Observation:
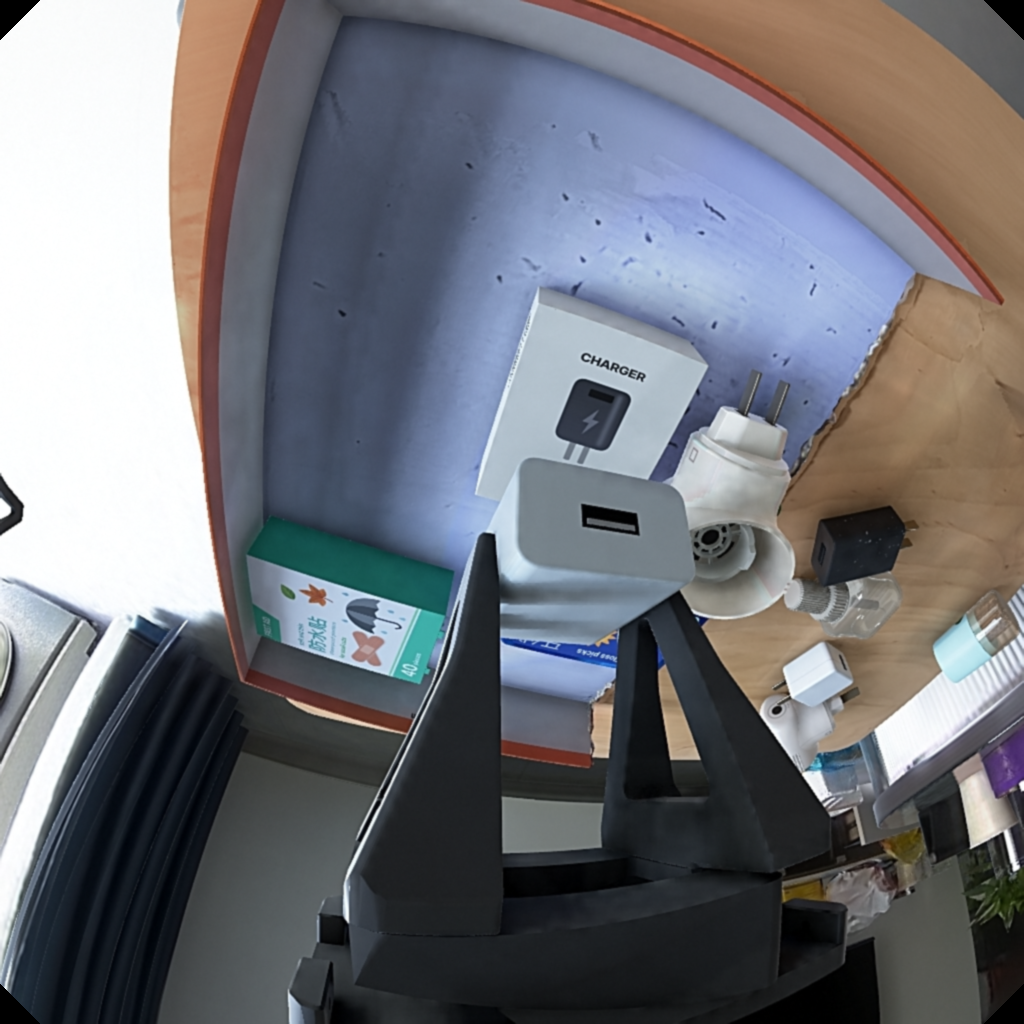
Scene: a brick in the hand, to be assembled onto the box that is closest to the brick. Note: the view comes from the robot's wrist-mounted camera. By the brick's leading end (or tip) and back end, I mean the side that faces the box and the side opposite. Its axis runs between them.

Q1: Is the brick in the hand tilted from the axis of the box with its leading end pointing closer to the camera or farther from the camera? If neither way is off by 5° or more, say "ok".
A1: Closer
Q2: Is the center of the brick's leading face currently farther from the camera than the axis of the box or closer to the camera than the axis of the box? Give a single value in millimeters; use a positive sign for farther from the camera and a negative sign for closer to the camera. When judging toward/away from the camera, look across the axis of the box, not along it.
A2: 0.1
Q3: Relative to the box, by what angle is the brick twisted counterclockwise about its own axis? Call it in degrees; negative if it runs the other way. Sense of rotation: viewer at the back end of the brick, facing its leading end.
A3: 0
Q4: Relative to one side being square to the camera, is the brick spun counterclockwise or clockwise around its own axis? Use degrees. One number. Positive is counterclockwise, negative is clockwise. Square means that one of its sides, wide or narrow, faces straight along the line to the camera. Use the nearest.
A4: -22
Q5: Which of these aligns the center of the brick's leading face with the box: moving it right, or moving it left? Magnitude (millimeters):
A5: Right, 7.5 mm
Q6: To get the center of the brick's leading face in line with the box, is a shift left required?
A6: No
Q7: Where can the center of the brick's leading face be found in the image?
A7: (566, 522)
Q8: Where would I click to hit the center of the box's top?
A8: (585, 433)
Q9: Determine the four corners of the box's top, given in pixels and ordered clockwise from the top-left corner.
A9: (537, 301), (710, 365), (617, 534), (474, 495)
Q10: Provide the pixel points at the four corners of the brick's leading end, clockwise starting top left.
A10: (523, 453), (678, 484), (594, 568), (475, 551)
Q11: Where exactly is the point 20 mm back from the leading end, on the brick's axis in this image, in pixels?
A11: (568, 597)
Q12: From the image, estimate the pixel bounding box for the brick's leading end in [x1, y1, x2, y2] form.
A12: [475, 453, 678, 568]
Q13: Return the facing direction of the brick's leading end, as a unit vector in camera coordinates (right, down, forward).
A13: [0.02, -0.86, 0.51]
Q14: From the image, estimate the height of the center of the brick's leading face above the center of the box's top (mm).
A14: 43.7 mm
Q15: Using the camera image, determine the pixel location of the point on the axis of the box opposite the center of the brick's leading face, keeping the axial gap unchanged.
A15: (596, 519)
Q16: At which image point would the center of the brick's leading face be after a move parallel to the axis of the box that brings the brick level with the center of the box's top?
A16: (562, 435)
